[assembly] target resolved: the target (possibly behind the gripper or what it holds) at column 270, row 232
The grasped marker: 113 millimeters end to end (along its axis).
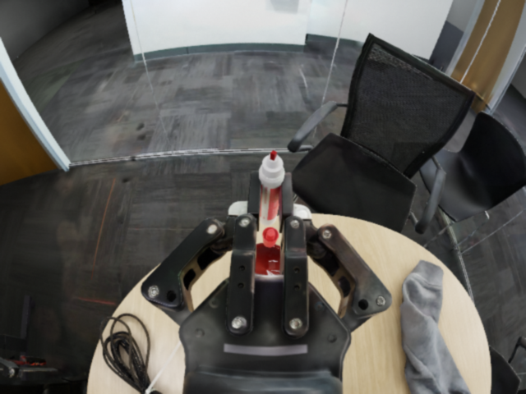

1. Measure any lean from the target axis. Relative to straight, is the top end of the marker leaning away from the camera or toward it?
It leans 9 degrees toward the camera.

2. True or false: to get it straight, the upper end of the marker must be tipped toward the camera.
False

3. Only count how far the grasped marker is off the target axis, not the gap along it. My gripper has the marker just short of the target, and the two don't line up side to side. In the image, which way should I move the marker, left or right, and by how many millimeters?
Right, 6.1 mm

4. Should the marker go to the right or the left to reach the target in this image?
The right
